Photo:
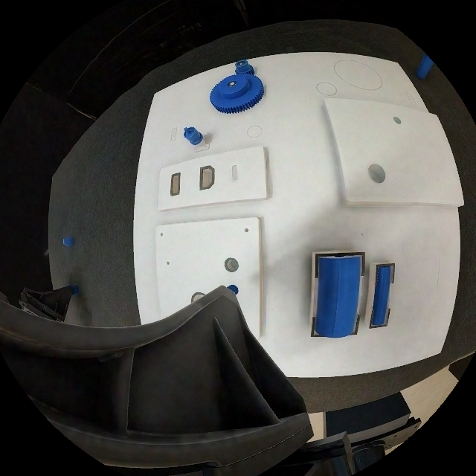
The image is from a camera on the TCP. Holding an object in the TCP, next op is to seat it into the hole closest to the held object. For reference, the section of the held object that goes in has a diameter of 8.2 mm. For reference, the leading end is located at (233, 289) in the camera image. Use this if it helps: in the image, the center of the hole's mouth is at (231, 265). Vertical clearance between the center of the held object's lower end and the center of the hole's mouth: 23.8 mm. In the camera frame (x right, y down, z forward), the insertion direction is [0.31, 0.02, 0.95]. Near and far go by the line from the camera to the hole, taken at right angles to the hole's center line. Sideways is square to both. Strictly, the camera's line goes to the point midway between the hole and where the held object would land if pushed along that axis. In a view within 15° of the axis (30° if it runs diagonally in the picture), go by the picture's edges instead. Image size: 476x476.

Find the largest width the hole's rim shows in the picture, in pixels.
10 px

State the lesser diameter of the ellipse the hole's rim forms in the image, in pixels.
10 px

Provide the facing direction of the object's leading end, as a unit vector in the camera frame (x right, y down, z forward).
[0.32, 0.02, 0.95]

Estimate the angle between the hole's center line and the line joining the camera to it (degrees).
21°

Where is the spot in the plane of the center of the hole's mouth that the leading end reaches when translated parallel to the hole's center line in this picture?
(242, 282)

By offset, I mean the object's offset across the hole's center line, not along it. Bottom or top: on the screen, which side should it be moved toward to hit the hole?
top

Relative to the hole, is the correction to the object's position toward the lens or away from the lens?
Away from the lens

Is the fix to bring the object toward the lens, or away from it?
Away from the lens, 1.4 mm.

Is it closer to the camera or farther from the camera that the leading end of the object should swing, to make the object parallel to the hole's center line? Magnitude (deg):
Unclear from this view: probably between 58° closer and 8° farther. I'd look again from closer, or from another side.
